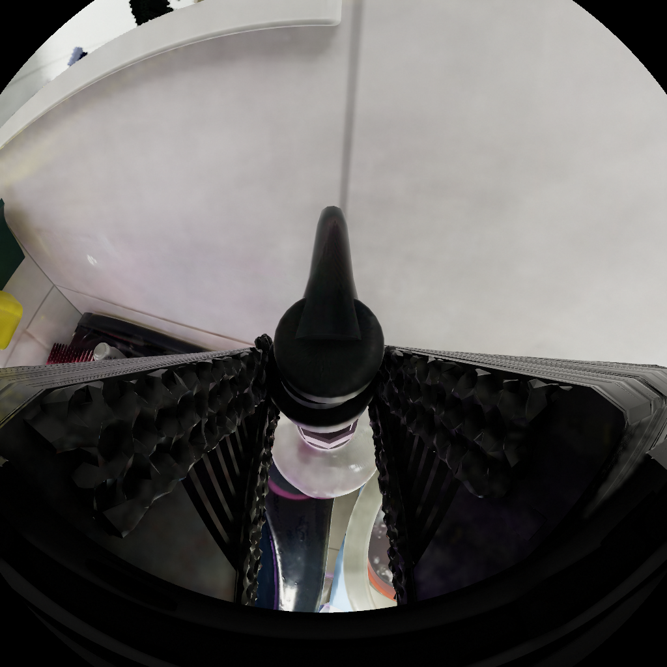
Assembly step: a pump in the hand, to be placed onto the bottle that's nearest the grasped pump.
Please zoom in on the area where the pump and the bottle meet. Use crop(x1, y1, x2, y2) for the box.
crop(170, 210, 450, 490)
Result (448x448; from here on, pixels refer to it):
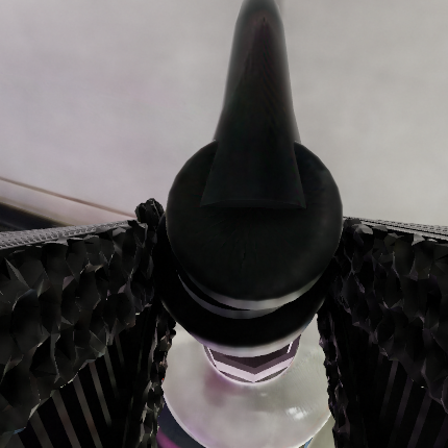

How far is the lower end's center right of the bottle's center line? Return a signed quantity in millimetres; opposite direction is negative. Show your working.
Lower end at (244,277), bottle at (251,320)
Gap along the axis ≈ 19.9 mm
Pushed straight on, it lands at (244,307)
Its miss has a component of 8.2 px left
Scale that way ≈ 4.28 px/mm
Offset = 8.2 / 4.28 = 1.9 mm
=> -1.9

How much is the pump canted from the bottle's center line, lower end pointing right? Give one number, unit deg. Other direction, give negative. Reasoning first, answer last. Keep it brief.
Lower end at (244,277)
30 mm back along its center line: (241,227)
If it were straight, that would be at (245,199)
The difference has a component of 3.0 px left
At about 7.5 px/mm, that's 3.0 / 7.5 = 0.4 mm
Its top leans asin(0.4 / 30) = 1° that way, so its lower end points right
=> 1

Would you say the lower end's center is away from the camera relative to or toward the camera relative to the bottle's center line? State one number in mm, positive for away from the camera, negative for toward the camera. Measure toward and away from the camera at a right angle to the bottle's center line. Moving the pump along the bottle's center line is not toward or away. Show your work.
Lower end at (244,277), bottle at (251,320)
Gap along the axis ≈ 19.9 mm
Pushed straight on, it lands at (244,307)
Its miss has a component of 13.0 px away from the camera
Scale that way ≈ 4.07 px/mm
Offset = 13.0 / 4.07 = 3.2 mm
=> 3.2

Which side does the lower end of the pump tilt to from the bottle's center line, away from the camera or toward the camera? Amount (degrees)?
Away, 8°

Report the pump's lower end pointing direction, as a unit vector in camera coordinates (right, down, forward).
[-0.02, 0.39, 0.92]

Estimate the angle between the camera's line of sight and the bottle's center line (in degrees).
15°

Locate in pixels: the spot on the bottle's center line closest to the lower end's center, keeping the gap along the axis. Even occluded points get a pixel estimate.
(253,293)
